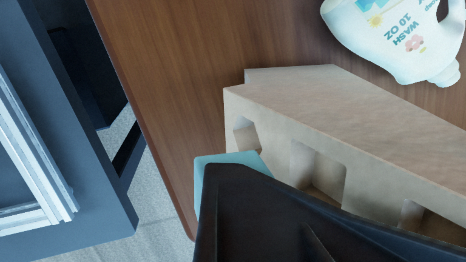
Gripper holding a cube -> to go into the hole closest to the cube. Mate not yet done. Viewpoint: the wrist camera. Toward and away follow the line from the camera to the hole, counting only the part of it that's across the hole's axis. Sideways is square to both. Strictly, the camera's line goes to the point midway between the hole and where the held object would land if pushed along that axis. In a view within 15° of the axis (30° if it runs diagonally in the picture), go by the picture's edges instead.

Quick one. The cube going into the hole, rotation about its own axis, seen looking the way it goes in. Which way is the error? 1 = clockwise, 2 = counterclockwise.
1
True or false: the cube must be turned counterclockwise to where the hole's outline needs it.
True
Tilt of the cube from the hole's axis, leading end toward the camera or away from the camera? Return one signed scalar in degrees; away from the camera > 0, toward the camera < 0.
-7
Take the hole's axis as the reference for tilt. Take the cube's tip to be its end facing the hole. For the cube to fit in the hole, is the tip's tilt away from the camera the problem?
No
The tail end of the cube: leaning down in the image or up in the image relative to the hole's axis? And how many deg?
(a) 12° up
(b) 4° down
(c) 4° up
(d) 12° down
a
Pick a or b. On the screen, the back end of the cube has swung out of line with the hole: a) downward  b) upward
b
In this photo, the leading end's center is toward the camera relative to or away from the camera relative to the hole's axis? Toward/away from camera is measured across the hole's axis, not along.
Away
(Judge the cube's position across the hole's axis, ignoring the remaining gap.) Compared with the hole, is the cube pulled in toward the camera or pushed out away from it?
Pushed out
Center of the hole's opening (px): (313, 183)
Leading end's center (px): (264, 193)
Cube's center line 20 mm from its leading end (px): (209, 202)
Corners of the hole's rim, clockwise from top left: (291, 137), (347, 166), (337, 233), (288, 195)
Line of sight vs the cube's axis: 69°
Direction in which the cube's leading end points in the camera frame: [0.95, -0.09, 0.29]
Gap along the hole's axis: 19.4 mm
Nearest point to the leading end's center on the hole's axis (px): (271, 201)
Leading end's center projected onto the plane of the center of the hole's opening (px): (305, 176)
